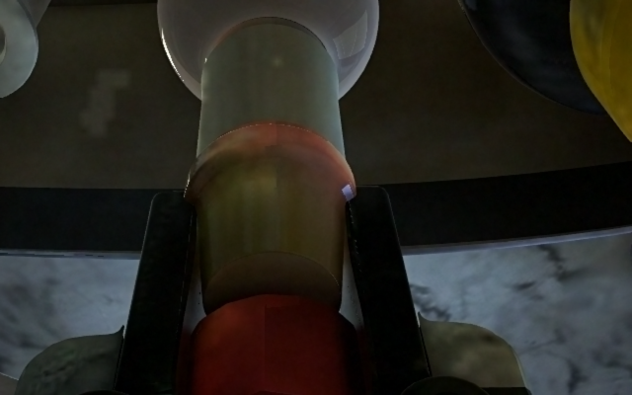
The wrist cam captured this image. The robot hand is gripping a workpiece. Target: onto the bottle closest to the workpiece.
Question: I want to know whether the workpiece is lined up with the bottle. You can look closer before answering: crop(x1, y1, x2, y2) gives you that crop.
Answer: crop(150, 115, 430, 395)
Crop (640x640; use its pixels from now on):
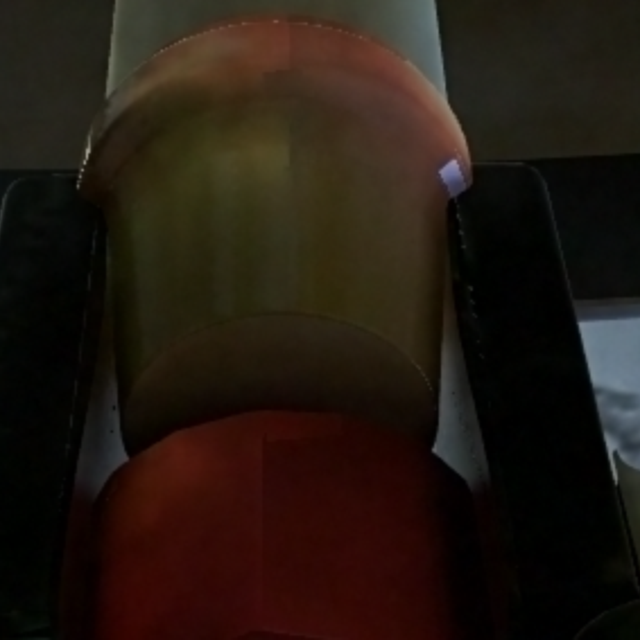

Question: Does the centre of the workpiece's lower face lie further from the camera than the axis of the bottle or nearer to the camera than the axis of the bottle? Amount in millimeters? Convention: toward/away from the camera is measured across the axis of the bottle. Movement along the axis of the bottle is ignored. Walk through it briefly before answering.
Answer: Leading end at (284, 550), bottle at (280, 429)
Gap along the axis ≈ 2.6 mm
Pushed straight on, it lands at (284, 516)
Its miss has a component of 87.4 px further from the camera
Scale that way ≈ 11.65 px/mm
Offset = 87.4 / 11.65 = 7.5 mm
Answer: 7.5 mm further

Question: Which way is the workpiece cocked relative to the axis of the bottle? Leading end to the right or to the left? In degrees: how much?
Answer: 0°
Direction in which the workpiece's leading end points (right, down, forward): [-0.06, -0.62, 0.78]
